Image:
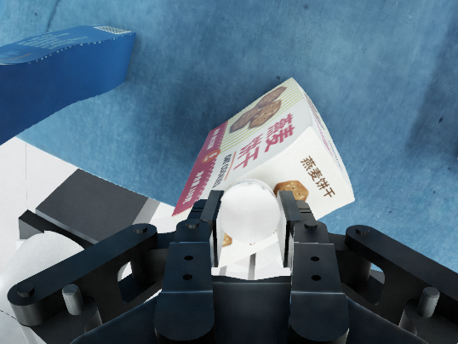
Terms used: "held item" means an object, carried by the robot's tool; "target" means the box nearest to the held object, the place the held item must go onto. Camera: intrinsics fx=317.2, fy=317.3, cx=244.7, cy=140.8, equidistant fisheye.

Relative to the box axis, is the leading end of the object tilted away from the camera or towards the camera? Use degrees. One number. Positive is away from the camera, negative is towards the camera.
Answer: 19
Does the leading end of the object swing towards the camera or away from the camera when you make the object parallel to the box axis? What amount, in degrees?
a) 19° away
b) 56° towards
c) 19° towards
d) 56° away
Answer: c
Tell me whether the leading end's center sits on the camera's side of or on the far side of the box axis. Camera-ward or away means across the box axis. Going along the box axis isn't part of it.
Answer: Camera's side
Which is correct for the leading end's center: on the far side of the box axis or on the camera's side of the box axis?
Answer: Camera's side
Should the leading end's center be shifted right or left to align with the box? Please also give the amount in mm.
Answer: Left, 4 mm
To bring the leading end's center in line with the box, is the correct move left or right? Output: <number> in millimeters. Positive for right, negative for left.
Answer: -4
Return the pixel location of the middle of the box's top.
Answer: (241, 224)
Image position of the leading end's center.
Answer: (250, 203)
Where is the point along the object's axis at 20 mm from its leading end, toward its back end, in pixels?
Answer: (249, 213)
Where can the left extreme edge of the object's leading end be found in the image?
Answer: (225, 199)
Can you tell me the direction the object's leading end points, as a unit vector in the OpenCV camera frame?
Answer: [0.06, -0.05, 1.00]
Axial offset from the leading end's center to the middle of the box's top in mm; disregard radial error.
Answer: 8 mm
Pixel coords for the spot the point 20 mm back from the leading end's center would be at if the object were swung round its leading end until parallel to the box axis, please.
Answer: (248, 227)
